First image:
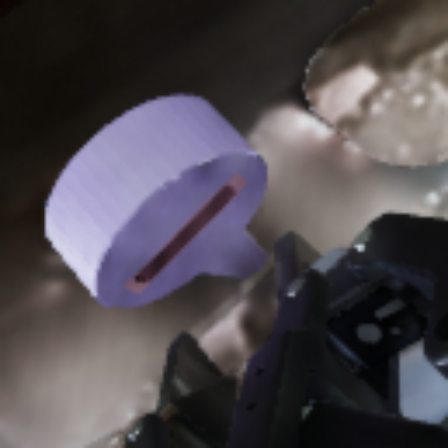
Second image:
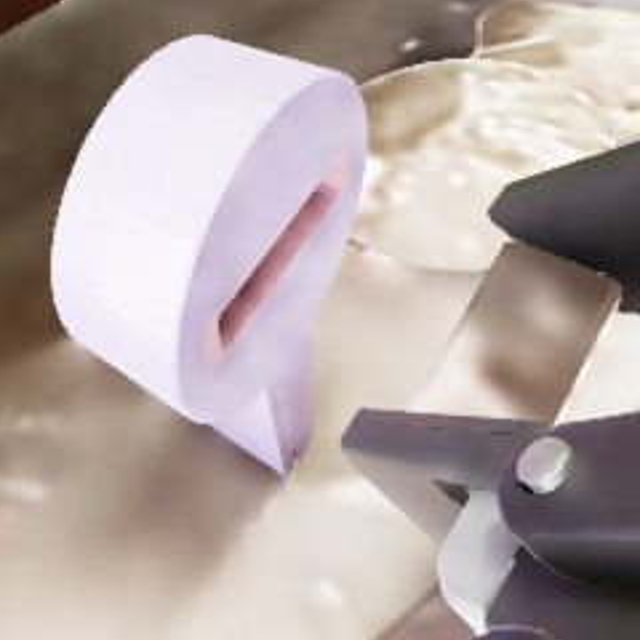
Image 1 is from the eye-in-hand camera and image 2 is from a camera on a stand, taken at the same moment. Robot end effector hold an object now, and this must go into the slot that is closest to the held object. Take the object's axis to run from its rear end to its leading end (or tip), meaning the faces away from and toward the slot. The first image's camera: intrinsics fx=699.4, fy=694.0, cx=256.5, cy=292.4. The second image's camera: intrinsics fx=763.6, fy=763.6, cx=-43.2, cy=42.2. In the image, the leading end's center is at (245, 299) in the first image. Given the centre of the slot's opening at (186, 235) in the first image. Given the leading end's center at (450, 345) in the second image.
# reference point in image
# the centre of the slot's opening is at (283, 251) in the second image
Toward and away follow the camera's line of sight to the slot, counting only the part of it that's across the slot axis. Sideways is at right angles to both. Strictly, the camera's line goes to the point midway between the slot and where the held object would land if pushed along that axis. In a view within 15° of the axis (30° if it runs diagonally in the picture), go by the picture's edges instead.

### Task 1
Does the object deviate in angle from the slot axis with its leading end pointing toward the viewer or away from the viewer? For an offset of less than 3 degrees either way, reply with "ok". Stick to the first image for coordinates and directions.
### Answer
ok
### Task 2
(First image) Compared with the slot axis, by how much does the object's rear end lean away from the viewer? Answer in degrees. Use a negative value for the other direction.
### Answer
1
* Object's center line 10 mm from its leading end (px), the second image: (530, 387)
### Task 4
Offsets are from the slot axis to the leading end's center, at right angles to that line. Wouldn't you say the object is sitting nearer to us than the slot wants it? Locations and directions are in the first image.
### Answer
No
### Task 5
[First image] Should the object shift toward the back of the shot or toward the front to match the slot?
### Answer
Toward the front
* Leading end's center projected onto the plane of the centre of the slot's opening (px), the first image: (190, 238)
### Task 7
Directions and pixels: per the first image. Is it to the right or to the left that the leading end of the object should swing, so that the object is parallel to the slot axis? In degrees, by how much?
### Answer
Left, 2 degrees
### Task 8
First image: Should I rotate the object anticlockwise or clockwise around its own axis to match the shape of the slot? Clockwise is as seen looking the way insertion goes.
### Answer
Clockwise
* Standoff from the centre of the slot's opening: 25 mm
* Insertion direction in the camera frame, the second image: [-0.66, -0.25, 0.71]
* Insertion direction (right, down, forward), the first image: [-0.64, -0.71, 0.29]
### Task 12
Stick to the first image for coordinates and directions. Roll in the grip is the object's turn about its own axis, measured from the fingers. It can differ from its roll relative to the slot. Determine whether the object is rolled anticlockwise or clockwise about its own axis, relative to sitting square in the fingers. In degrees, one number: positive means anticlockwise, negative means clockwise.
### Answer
1
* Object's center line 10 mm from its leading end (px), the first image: (267, 325)
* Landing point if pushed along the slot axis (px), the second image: (284, 265)
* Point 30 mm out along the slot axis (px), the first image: (252, 309)
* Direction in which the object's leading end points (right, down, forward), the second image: [-0.63, -0.29, 0.72]
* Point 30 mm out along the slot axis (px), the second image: (490, 347)
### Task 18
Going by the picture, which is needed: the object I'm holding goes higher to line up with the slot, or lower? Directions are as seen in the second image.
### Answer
higher
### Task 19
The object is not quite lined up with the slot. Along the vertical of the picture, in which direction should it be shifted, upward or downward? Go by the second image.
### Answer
Upward
